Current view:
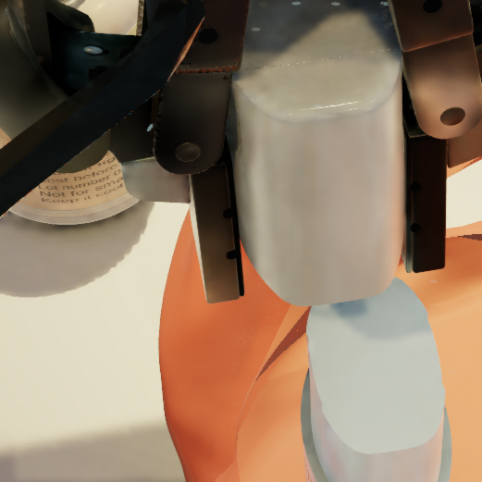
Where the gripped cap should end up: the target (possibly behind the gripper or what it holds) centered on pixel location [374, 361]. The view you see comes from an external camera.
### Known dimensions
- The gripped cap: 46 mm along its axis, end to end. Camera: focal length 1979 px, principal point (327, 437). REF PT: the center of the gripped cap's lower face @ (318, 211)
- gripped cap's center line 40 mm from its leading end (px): (308, 40)
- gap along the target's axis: 32 mm
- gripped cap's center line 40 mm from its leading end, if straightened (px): (310, 69)
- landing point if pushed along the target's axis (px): (324, 308)
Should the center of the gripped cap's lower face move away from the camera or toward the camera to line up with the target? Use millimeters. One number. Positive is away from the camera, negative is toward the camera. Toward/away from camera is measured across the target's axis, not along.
-12
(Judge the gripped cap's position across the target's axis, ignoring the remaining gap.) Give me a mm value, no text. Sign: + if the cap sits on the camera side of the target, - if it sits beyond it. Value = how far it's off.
-12
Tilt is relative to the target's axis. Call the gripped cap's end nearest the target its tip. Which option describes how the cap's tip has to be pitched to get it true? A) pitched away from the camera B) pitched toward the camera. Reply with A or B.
A
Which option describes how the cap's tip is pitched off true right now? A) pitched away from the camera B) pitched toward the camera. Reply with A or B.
B
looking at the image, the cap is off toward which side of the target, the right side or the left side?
the left side
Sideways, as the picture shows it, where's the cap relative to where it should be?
Too far left
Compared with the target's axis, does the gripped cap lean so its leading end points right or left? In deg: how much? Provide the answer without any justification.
right, 0.3°
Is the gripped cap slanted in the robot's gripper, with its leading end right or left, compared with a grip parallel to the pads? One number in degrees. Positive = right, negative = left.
0.0
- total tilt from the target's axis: 9.2°
